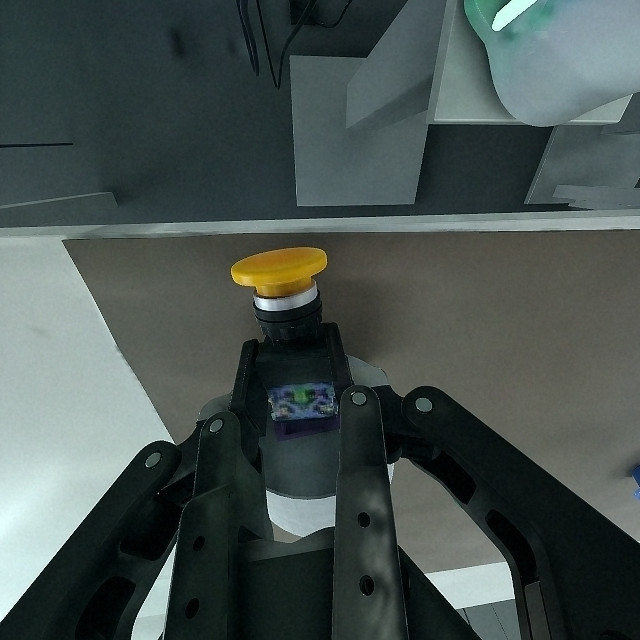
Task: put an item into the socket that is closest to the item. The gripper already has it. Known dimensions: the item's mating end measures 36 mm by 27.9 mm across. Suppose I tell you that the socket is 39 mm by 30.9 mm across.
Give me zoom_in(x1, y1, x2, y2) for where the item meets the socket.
zoom_in(160, 160, 510, 510)
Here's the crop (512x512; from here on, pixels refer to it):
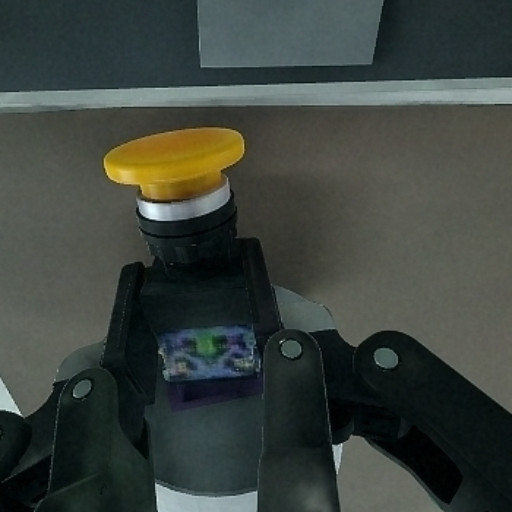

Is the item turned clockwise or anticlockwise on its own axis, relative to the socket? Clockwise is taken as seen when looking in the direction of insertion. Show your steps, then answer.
Across its leading end, its midline runs from (170, 355) to (263, 348)
Matched to the socket, that would run from (169, 361) to (262, 342)
So it's rolled about 10° clockwise
Final answer: Clockwise

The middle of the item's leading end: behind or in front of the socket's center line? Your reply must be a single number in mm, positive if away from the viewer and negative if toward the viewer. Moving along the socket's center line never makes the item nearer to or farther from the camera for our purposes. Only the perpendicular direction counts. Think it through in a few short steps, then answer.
Leading end at (216, 351), socket at (224, 356)
Gap along the axis ≈ 6.9 mm
Pushed straight in, it lands at (218, 363)
Its miss has a component of 5.7 px toward the viewer
Scale that way ≈ 2.16 px/mm
Offset = 5.7 / 2.16 = 2.6 mm
Final answer: -2.6

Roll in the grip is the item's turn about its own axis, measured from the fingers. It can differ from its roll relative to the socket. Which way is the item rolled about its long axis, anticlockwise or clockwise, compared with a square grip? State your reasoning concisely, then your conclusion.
Across its leading end, its midline runs from (170, 355) to (263, 348)
Square in the fingers, that would run from (169, 358) to (263, 345)
So it's rolled about 4° clockwise
Final answer: Clockwise

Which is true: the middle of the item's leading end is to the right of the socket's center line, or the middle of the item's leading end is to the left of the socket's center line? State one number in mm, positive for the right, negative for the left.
-2.6

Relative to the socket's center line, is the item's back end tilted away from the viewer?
Yes

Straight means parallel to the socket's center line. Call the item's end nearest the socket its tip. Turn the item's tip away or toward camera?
away
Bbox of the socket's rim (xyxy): [173, 318, 284, 404]
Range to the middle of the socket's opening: 14.6 cm
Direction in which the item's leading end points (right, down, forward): [0.13, 0.88, 0.46]
